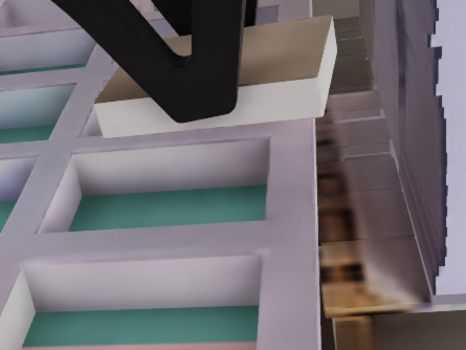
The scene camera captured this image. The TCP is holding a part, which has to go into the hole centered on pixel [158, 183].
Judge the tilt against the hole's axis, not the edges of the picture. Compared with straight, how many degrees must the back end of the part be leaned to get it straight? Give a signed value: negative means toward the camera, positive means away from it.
-1.7°
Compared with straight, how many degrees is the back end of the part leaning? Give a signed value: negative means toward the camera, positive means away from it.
+1.7°
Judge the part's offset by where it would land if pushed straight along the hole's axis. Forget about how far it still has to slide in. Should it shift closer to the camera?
Yes
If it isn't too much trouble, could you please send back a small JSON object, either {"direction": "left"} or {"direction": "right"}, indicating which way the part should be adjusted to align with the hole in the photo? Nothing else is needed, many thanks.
{"direction": "left"}
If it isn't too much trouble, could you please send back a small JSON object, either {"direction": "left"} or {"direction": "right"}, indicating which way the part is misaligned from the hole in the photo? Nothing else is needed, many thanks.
{"direction": "right"}
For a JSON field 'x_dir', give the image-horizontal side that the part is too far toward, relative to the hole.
right
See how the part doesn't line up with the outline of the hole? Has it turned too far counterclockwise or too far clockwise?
clockwise
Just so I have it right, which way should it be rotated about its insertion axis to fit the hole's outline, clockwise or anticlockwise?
Anticlockwise
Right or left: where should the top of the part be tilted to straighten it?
right
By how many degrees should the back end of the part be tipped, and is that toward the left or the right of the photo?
4.3°, toward the right.
